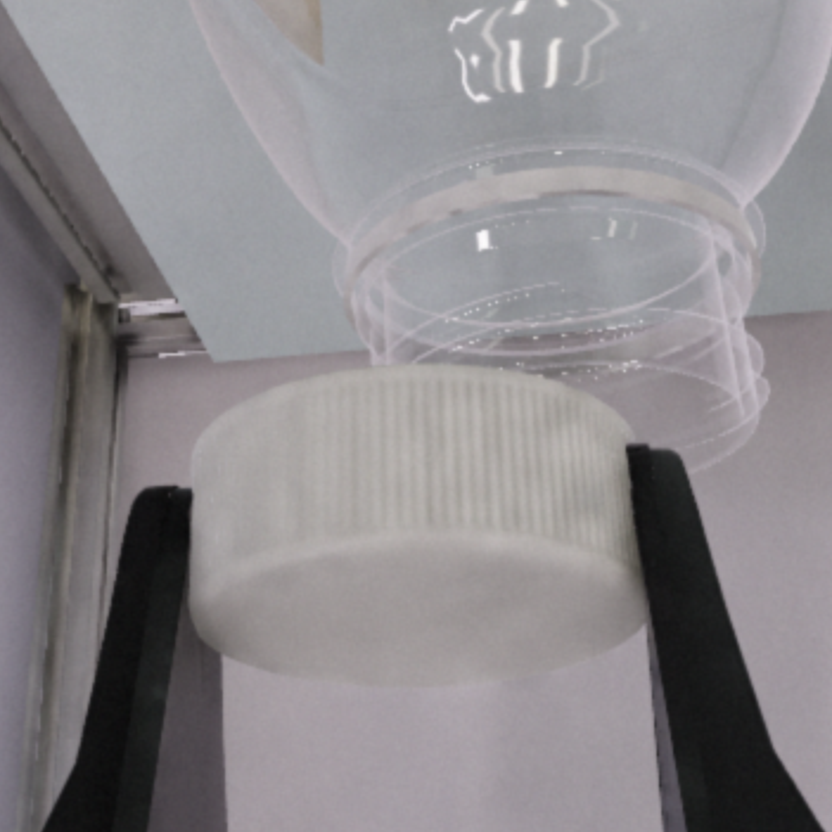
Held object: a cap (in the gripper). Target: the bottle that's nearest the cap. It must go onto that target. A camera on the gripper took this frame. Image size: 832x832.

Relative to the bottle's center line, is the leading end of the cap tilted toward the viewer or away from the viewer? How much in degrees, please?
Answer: away, 4°
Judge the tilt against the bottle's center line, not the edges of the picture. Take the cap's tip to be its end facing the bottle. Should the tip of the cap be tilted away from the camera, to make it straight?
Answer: No
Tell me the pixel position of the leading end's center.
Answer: (413, 465)
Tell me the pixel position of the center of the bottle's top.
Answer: (564, 438)
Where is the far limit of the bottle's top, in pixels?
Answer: (560, 500)
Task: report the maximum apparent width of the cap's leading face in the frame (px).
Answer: 443 px
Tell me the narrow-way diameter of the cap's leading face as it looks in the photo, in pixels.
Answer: 182 px
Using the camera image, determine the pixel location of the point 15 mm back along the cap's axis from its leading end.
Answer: (419, 618)
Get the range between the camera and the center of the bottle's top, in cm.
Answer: 14.0 cm
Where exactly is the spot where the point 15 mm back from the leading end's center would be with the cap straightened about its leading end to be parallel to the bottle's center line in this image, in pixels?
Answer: (420, 621)
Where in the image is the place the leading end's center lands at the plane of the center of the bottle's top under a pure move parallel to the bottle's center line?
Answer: (412, 443)
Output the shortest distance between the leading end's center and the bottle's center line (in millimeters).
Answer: 15 mm
